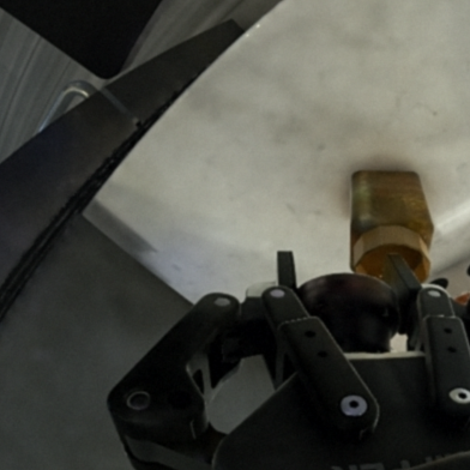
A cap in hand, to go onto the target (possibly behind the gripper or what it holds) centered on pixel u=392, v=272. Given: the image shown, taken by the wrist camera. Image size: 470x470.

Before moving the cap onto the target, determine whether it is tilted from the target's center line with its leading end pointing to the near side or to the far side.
Near side
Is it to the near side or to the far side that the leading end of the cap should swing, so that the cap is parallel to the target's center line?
Far side
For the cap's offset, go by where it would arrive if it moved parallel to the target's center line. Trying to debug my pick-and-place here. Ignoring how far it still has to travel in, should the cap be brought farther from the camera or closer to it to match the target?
Farther
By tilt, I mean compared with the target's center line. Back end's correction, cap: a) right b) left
b
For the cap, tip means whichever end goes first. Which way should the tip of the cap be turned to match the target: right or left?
Right
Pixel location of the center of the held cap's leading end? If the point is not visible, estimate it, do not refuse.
(342, 302)
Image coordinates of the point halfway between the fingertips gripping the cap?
(336, 269)
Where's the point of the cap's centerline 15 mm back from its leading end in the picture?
(344, 332)
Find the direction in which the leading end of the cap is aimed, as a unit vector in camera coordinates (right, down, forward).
[0.07, -0.69, 0.72]
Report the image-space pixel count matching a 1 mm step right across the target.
2.0
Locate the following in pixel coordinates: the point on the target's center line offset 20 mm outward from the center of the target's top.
(396, 303)
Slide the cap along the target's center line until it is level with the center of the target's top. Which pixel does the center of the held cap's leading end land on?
(343, 260)
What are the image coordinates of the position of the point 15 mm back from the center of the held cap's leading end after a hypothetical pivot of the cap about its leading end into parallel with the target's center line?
(341, 331)
